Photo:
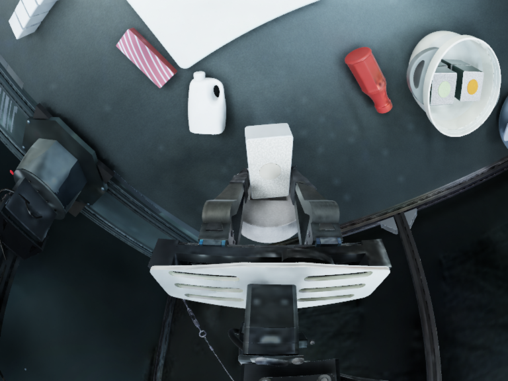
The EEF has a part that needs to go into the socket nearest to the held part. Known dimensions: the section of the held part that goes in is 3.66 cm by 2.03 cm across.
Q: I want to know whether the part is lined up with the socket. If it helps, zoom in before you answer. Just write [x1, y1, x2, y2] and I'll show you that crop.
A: [210, 100, 320, 210]
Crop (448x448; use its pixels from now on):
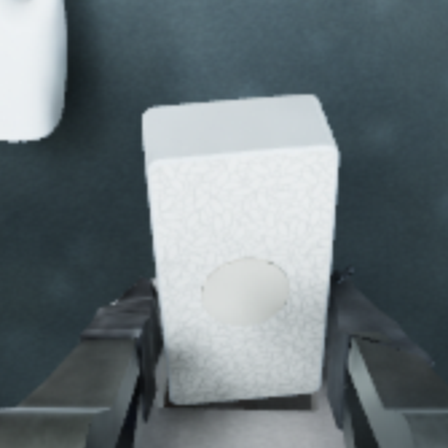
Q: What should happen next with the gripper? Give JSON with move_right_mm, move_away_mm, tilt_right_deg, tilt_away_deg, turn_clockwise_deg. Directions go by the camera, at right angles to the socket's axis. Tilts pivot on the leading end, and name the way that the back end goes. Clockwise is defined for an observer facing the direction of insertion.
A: {"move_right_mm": -0.5, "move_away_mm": -0.1, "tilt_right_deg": 1, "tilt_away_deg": 0, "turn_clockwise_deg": 8}
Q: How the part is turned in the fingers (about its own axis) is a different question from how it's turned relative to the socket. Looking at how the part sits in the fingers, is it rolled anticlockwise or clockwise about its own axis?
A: anticlockwise
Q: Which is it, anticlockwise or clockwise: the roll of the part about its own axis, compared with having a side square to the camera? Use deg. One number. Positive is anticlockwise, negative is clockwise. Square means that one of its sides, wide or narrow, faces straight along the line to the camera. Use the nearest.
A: 7
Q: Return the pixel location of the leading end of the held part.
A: (240, 369)
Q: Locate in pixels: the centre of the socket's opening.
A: (238, 374)
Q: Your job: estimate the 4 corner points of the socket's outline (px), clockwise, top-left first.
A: (164, 339), (314, 343), (318, 411), (157, 407)
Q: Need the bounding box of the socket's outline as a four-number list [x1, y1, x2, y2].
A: [157, 339, 318, 411]
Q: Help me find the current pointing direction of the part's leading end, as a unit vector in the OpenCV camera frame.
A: [0.05, 0.68, 0.73]
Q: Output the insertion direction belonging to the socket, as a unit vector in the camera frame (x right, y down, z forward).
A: [0.04, 0.67, 0.74]
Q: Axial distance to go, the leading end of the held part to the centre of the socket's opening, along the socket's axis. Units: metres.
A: 0.0018 m
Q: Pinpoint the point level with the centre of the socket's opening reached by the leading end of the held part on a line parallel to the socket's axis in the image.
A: (240, 374)
